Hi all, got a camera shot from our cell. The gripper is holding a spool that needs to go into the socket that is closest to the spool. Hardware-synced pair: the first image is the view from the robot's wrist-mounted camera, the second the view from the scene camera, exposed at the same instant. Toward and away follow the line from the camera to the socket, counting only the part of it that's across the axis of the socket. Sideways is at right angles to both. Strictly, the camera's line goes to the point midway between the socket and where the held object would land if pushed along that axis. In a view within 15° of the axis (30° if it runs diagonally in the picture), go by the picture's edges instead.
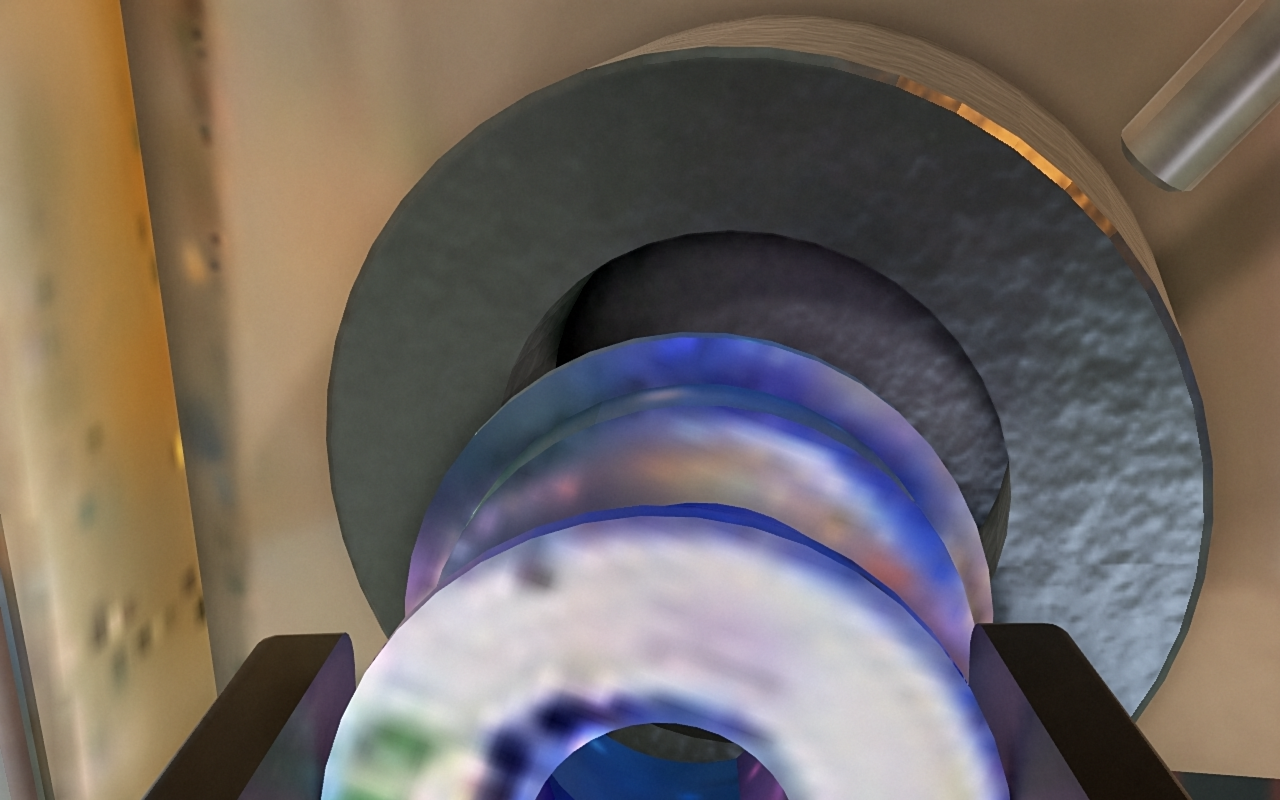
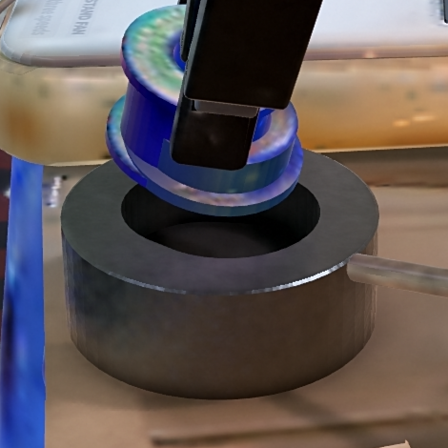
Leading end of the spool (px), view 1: (686,637)
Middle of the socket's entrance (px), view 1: (732,506)
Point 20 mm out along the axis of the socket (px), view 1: (690,594)
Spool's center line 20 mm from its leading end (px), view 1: (683,716)
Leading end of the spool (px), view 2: (202,151)
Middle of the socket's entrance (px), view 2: (220,209)
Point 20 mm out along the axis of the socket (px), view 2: (219,150)
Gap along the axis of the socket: 19.4 mm
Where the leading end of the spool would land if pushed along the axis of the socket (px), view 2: (203,208)
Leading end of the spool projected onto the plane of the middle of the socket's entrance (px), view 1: (726,548)

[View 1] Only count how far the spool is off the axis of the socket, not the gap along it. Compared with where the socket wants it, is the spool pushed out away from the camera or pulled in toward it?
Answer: Pushed out

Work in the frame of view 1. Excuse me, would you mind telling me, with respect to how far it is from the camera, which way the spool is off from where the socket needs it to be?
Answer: Too far from the camera

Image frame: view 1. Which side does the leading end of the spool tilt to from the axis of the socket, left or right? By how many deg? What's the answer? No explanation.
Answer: 7° left

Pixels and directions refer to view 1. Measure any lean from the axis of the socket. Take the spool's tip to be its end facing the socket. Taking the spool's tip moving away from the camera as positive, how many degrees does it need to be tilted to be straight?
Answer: -16°

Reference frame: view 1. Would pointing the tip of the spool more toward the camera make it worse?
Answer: No

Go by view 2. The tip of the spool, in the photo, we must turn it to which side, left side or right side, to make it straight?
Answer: right

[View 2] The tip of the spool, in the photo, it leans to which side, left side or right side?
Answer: left

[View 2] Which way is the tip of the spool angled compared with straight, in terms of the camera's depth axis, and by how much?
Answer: Away from the camera, 13°

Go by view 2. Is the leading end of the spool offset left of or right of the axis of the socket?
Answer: Left

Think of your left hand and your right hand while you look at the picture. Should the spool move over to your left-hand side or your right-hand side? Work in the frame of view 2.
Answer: It should move over to the right-hand side.
